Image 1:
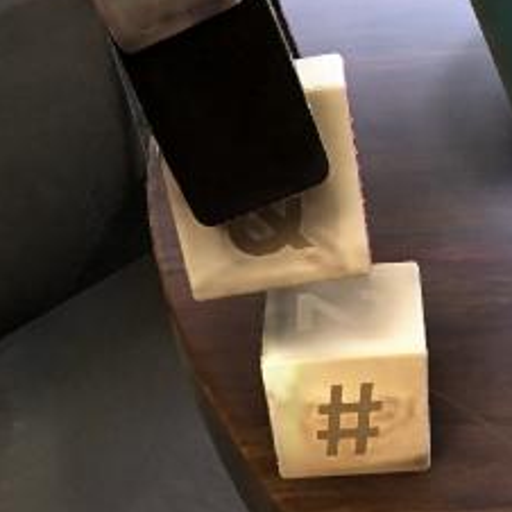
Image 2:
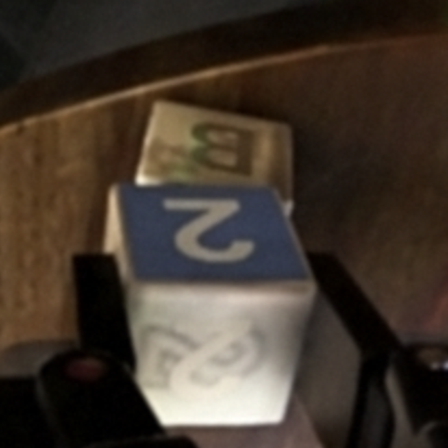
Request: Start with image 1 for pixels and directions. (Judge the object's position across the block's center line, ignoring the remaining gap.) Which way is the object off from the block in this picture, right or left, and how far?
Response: Left, 9.2 mm
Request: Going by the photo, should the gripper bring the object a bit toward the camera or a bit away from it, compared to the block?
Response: A bit away from the camera, 2.9 mm.
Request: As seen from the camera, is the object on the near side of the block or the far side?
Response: near
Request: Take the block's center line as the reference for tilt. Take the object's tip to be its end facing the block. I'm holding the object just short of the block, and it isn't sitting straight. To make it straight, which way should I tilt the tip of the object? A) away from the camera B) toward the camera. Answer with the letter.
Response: A
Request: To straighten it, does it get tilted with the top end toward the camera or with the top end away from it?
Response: Top toward
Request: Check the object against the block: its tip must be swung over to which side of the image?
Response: Left
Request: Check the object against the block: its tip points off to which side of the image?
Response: Right
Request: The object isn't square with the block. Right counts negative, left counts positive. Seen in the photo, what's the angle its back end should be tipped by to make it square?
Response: -3°
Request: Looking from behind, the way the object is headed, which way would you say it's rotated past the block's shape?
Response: Counterclockwise.
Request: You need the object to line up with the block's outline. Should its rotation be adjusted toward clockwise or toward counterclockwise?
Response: It should be adjusted toward clockwise.
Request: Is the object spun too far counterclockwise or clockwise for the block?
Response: Counterclockwise
